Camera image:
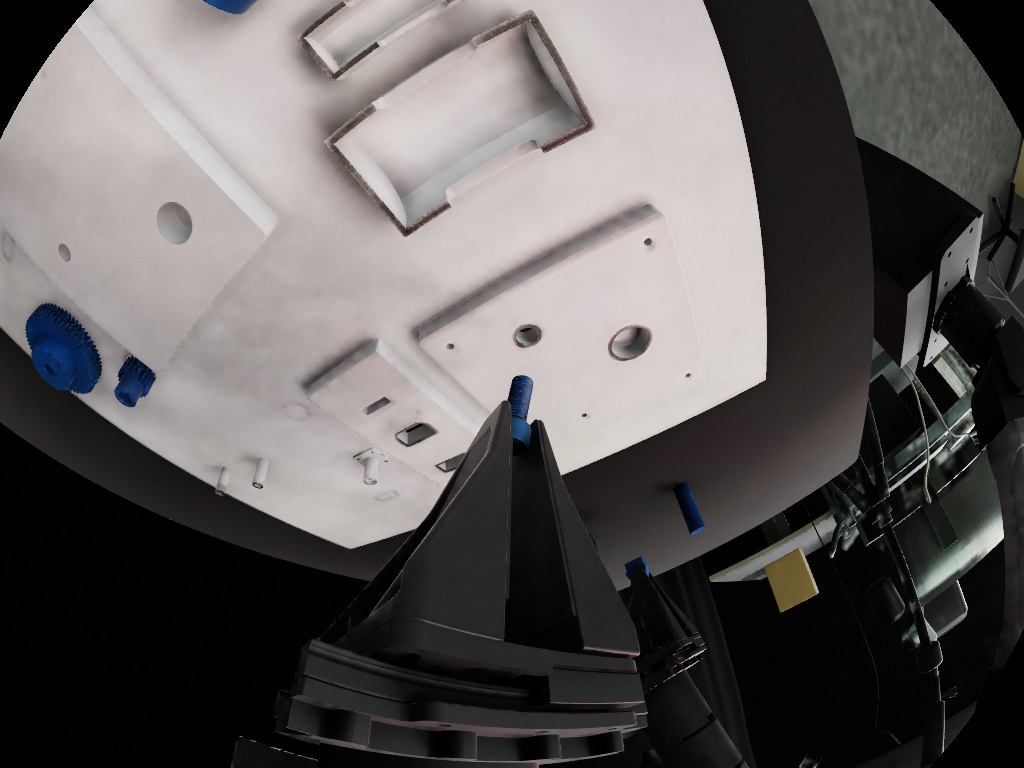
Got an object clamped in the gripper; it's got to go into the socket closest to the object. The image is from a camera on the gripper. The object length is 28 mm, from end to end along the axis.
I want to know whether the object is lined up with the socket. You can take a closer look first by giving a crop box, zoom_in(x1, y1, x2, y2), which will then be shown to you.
zoom_in(420, 290, 570, 440)
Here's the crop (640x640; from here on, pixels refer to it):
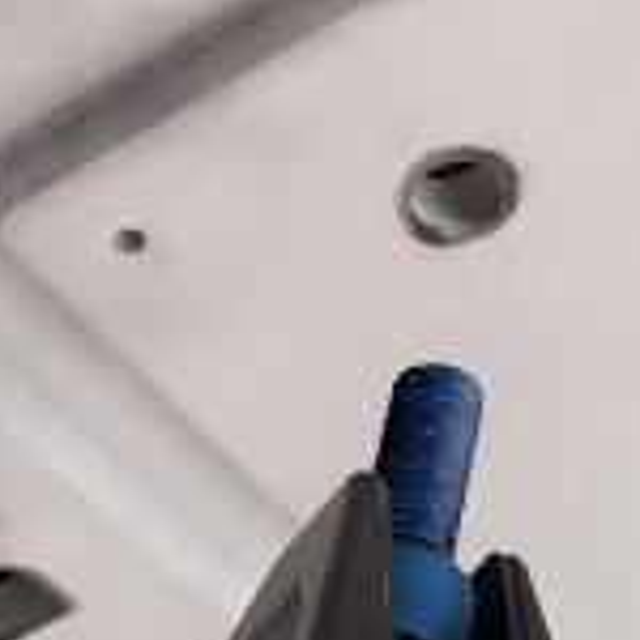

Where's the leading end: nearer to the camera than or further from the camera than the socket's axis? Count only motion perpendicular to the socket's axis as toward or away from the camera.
Nearer

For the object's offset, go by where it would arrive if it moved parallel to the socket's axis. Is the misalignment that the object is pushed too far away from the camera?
No

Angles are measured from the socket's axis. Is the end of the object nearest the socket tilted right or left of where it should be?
right

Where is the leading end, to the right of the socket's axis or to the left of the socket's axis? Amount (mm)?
Left, 5.8 mm
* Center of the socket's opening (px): (457,197)
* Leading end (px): (439,393)
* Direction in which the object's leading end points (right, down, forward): [0.18, -0.75, 0.63]
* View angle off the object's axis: 50°
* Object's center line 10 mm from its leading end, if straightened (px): (457,480)
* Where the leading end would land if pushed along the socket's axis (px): (396,199)
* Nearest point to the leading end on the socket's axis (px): (507,389)
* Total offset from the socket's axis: 6.0 mm
